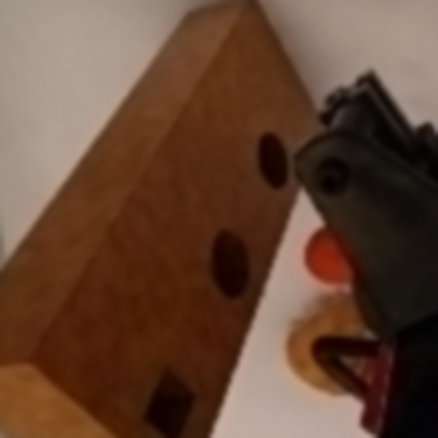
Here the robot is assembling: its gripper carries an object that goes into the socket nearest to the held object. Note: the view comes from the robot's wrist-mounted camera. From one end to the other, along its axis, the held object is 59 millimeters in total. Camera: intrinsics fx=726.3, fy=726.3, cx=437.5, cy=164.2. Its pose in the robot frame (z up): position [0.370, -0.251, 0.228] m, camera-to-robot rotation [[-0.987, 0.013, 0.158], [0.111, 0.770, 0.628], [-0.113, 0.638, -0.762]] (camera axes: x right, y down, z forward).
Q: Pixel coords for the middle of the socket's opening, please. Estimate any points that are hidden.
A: (230,263)

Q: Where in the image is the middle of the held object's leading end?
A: (307,264)

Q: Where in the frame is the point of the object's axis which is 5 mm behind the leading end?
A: (324,258)

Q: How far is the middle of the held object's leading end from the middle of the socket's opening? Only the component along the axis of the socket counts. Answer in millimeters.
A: 25 mm

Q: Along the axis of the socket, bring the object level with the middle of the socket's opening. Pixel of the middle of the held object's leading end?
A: (227,276)

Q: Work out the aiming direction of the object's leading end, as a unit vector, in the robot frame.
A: [0.94, 0.32, 0.11]

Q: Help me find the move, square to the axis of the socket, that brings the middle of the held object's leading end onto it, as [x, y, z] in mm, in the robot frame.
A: [0.2, -0.8, -4.0]

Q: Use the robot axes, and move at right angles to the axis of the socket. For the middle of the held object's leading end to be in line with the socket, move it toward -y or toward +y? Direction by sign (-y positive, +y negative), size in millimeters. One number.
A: 1

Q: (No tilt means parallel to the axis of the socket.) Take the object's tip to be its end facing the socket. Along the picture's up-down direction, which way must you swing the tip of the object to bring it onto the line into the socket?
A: Upward

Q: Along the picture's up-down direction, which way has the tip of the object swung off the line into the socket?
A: Downward

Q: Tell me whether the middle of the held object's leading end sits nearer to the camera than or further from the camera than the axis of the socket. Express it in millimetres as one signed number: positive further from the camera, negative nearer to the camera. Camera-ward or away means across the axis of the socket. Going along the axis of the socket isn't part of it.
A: -2

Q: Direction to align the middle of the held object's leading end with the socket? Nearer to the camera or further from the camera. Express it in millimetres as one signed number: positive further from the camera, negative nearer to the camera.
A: 2

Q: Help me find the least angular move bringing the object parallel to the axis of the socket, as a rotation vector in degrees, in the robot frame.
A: [-1, 6, -6]

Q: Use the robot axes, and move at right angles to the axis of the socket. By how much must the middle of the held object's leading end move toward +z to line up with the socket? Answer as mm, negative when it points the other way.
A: -4

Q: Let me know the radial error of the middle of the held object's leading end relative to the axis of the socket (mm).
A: 4
